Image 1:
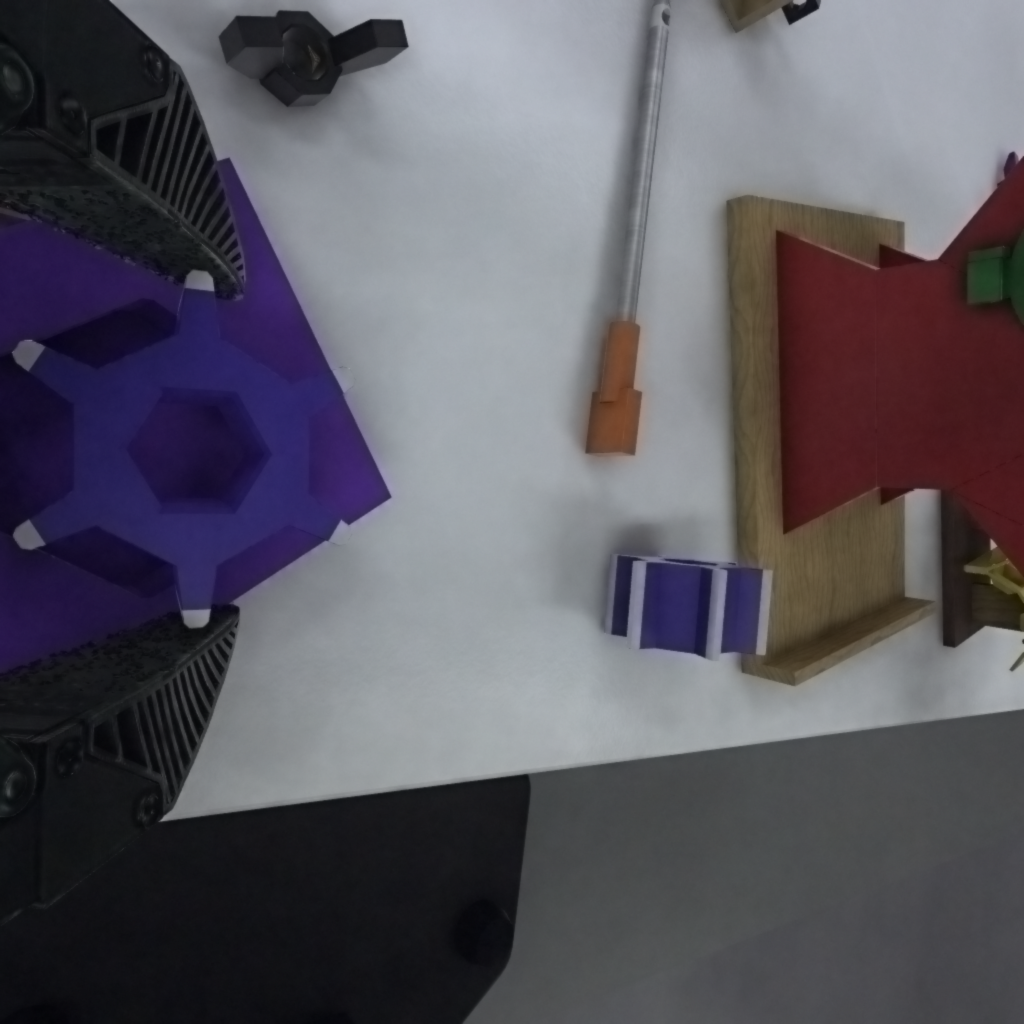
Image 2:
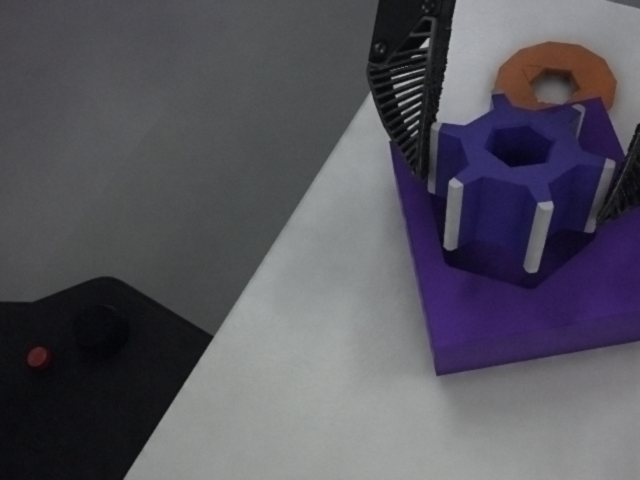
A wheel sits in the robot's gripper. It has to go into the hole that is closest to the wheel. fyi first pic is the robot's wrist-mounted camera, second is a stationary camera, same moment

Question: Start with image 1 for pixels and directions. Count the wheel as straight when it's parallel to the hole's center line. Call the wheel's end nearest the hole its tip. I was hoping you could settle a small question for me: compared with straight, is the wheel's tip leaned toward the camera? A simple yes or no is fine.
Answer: No
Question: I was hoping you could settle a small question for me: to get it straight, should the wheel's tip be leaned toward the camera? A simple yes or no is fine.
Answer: Yes
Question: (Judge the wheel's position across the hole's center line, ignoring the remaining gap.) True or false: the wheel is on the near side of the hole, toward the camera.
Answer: False
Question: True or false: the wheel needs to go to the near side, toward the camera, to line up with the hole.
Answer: True
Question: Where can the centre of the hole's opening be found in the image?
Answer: [147, 450]
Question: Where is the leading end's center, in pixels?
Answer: [188, 451]
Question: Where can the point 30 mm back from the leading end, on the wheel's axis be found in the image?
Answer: [195, 451]
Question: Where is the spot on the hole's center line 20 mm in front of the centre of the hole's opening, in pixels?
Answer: [171, 450]
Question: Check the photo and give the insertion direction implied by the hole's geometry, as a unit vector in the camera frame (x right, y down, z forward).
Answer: [-0.63, -0.07, 0.77]
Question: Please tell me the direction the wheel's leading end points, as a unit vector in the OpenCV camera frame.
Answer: [-0.42, -0.07, 0.90]
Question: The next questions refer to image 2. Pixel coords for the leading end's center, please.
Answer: [508, 208]
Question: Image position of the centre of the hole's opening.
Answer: [509, 214]
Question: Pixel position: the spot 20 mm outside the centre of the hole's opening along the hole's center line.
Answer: [512, 191]
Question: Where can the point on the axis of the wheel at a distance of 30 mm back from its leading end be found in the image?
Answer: [517, 156]
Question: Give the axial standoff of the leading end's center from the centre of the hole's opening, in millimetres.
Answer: 14.3 mm
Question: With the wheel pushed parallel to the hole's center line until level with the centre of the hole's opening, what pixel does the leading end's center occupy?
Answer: [506, 224]
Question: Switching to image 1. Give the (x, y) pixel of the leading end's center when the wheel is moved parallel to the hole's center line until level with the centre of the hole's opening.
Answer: [170, 451]
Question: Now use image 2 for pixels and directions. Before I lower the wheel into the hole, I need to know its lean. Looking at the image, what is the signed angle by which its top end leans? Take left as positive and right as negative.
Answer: -2°
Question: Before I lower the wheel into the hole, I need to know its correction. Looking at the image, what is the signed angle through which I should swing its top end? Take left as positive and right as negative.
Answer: 2°
